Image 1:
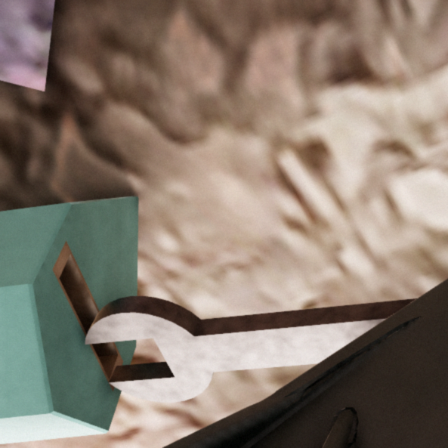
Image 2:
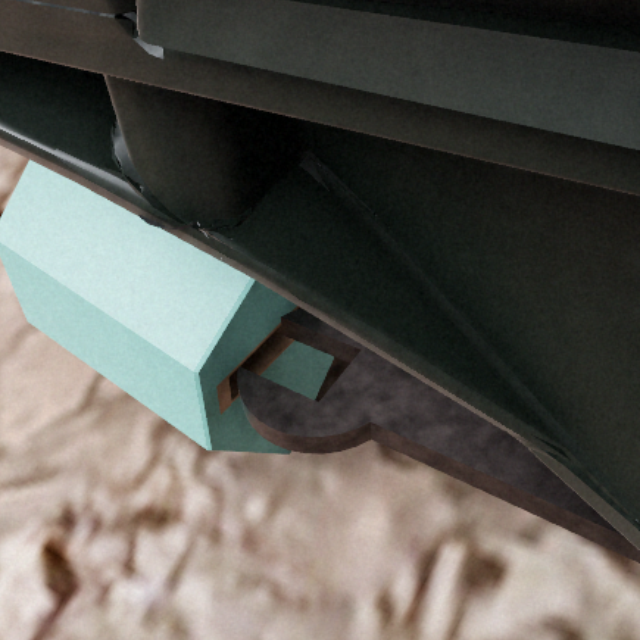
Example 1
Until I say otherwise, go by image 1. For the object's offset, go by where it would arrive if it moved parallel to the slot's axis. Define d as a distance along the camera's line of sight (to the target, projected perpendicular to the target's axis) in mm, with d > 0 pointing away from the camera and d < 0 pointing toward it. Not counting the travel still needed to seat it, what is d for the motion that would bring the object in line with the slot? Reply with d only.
-2.1
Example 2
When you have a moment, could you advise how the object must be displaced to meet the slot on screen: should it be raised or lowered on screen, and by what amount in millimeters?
Raised, 6.7 mm
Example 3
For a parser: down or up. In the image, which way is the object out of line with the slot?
down
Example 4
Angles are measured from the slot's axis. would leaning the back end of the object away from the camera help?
yes
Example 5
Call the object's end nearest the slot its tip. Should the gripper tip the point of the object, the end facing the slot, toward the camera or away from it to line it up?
Toward the camera
